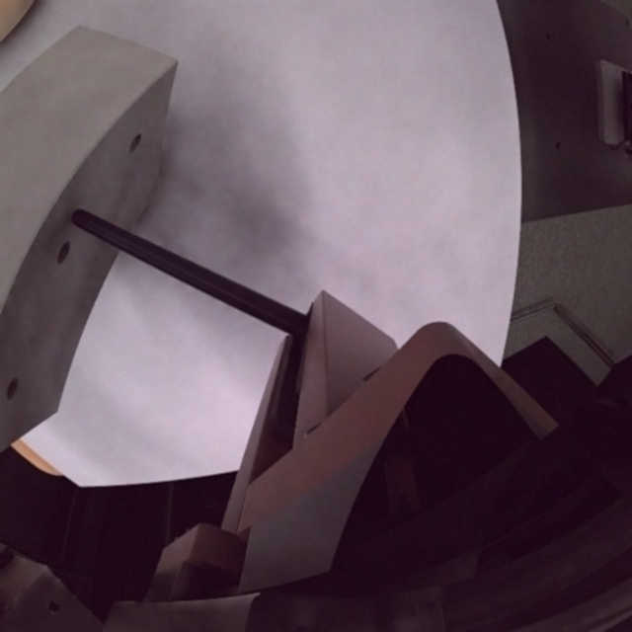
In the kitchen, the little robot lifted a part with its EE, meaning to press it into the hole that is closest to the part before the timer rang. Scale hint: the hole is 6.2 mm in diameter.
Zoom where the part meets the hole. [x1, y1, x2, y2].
[30, 130, 200, 300]
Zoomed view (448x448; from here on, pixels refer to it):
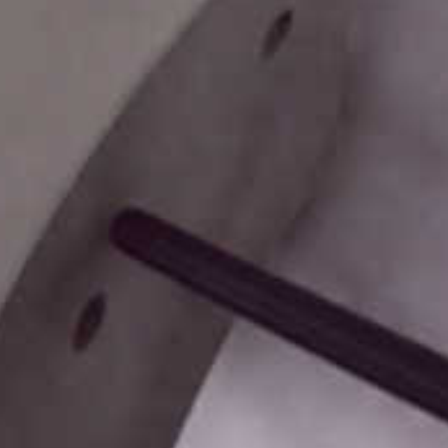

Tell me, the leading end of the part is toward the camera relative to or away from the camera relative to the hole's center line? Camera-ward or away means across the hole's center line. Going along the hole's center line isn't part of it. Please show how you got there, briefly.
Leading end at [113, 221], hole at [90, 322]
Gap along the axis ≈ 0.3 mm
Pushed straight in, it lands at [110, 220]
Its miss has a component of 24.5 px toward the camera
Scale that way ≈ 3.93 px/mm
Offset = 24.5 / 3.93 = 6.2 mm
Answer: Toward

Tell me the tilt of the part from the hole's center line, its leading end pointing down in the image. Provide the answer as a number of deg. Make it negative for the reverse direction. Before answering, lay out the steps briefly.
Leading end at [113, 221]
30 mm back along its center line: [394, 362]
If it were straight, that would be at [395, 360]
The difference has a component of 0.9 px down in the image
At about 11.47 px/mm, that's 0.9 / 11.47 = 0.1 mm
Its tail end leans asin(0.1 / 30) = 0° that way
Answer: 0

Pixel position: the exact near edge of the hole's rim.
[79, 318]

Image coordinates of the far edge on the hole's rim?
[100, 325]

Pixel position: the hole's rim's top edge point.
[103, 292]

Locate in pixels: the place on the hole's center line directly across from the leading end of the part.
[93, 323]

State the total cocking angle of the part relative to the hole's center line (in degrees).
4°
